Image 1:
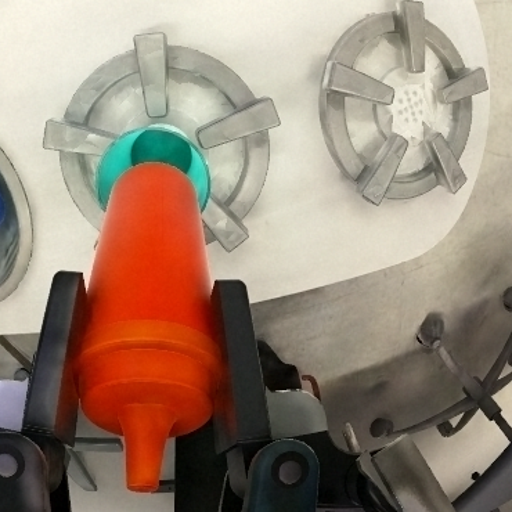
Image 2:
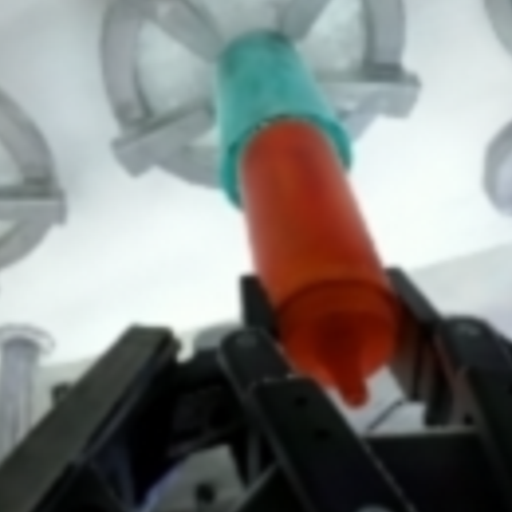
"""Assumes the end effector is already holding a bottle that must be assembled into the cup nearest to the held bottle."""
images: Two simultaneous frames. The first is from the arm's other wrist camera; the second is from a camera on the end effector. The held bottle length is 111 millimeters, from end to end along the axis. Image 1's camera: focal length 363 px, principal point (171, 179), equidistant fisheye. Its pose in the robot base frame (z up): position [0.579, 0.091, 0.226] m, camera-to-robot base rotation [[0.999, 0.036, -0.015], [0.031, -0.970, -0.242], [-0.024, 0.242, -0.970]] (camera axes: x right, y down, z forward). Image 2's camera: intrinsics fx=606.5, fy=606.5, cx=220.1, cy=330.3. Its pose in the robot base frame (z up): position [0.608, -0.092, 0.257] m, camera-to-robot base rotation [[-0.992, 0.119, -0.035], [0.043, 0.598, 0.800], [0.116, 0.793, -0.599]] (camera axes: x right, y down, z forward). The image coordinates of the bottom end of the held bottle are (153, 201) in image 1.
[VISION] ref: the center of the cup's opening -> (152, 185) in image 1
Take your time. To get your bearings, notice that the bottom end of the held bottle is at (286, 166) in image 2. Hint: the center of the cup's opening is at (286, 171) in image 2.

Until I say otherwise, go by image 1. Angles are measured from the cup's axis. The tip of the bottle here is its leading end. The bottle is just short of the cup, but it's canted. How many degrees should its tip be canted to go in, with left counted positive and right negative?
-6°

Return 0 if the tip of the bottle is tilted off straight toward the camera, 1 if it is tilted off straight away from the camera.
0

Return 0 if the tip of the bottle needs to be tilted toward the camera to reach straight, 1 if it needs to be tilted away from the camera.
1

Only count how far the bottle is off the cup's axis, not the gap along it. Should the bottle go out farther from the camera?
No

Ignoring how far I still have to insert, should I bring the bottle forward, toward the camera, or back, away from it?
I should bring it forward.

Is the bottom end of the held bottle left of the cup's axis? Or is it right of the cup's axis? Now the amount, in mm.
2.2 mm right

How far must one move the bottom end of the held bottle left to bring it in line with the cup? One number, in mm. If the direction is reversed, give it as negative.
+2.2
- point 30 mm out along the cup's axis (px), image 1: (145, 208)
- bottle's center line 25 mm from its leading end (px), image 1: (152, 235)
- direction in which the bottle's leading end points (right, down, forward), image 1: [-0.02, -0.44, 0.90]
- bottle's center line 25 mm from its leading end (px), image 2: (297, 201)
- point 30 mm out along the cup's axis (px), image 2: (302, 228)
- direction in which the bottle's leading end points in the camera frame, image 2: [-0.05, -0.66, 0.75]
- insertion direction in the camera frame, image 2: [-0.12, -0.79, 0.60]
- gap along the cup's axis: 4.0 mm
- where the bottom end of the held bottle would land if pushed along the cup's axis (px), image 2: (284, 159)
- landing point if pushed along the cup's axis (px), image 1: (154, 198)

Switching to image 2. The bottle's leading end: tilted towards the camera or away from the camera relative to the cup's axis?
away
